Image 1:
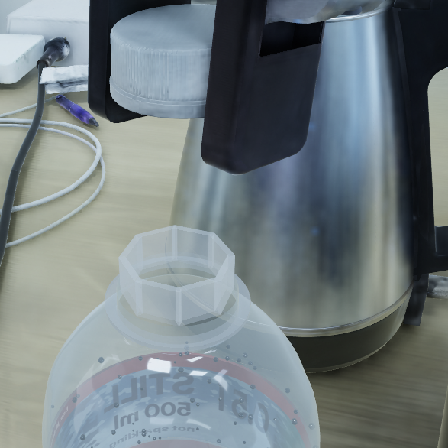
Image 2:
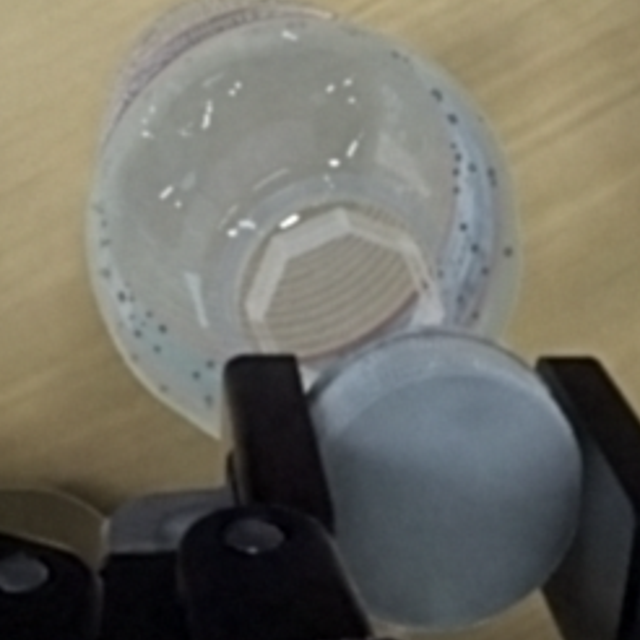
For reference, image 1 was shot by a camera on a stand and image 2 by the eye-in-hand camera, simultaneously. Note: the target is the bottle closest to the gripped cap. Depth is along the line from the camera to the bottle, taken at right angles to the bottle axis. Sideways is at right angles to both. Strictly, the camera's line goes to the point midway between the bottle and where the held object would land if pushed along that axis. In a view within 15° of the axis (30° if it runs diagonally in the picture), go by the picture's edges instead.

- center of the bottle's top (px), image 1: [176, 256]
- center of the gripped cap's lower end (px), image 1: [186, 87]
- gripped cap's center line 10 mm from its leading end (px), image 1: [186, 35]
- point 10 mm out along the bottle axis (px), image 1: [175, 214]
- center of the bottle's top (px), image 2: [348, 317]
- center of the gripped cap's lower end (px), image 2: [423, 462]
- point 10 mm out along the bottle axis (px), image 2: [360, 338]
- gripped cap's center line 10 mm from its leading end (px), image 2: [442, 495]
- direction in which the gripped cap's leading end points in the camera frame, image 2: [0.05, -0.13, 0.99]
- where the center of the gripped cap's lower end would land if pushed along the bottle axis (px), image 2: [375, 371]
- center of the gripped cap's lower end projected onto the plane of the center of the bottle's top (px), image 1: [187, 236]
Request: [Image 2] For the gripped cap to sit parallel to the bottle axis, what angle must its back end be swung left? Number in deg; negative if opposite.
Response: 0
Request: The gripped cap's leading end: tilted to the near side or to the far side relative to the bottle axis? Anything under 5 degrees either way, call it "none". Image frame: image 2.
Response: none
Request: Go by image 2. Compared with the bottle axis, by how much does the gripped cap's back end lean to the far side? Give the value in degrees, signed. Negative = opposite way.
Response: 0
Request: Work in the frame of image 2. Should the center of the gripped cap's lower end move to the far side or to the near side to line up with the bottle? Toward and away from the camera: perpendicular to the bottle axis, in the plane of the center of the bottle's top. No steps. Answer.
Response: near side
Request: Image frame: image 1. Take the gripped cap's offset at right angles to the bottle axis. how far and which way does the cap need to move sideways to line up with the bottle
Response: 2 mm left
